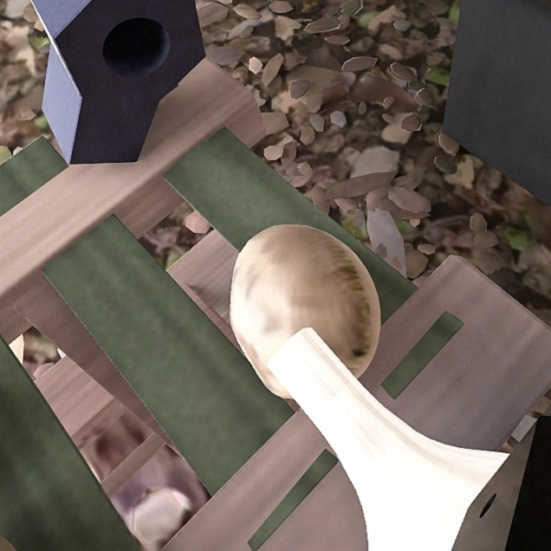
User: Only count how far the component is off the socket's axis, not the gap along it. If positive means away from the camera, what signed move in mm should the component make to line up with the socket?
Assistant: +2.6 mm
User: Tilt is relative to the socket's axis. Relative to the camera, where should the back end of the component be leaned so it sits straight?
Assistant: Toward the camera
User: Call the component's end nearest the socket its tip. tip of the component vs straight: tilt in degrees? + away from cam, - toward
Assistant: -11°
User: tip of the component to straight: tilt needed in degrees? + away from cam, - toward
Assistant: +11°
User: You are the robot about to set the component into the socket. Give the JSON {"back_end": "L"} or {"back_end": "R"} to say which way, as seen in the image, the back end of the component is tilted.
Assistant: {"back_end": "R"}
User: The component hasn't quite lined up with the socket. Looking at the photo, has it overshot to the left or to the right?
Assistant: It has overshot to the left.
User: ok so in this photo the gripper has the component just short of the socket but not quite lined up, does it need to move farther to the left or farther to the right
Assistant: farther to the right
